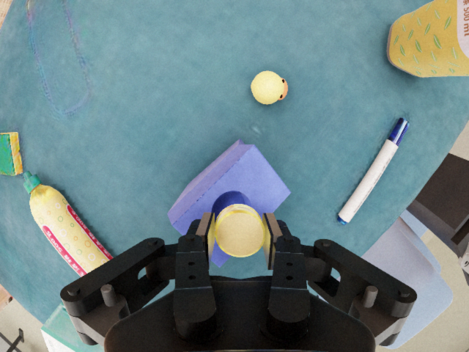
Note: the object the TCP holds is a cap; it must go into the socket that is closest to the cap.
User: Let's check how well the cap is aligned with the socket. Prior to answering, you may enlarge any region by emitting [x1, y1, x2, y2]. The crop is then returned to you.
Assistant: [180, 170, 290, 280]
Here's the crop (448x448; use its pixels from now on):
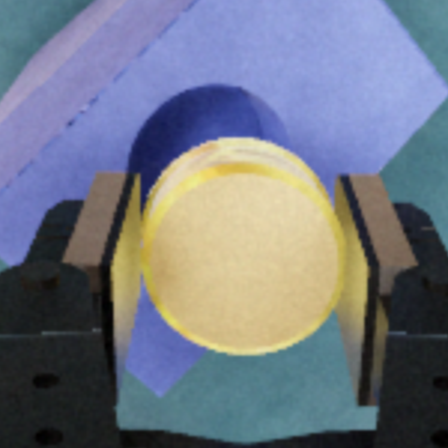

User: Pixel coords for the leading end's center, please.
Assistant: [238, 230]

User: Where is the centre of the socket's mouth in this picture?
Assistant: [211, 170]

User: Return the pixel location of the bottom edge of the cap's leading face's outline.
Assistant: [238, 321]

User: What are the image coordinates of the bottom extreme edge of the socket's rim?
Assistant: [212, 253]

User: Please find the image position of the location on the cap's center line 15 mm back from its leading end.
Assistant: [240, 251]

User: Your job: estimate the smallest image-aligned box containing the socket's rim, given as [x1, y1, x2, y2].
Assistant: [126, 84, 291, 252]

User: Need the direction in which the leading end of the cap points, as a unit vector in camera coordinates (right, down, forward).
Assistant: [0.00, -0.01, 1.00]

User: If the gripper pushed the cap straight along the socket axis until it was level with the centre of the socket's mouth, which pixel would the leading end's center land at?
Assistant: [190, 192]

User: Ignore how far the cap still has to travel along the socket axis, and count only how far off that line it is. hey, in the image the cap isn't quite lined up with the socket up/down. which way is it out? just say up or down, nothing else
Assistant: down

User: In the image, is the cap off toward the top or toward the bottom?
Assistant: Bottom

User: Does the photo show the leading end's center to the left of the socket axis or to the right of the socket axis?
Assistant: left

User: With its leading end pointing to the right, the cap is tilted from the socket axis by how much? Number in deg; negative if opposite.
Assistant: 21.1

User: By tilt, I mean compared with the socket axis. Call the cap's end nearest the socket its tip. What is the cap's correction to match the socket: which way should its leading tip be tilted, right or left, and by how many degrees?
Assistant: Left, 21.1 degrees

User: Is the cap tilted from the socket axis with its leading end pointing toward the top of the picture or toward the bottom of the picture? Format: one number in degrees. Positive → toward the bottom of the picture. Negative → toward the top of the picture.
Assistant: 6.1
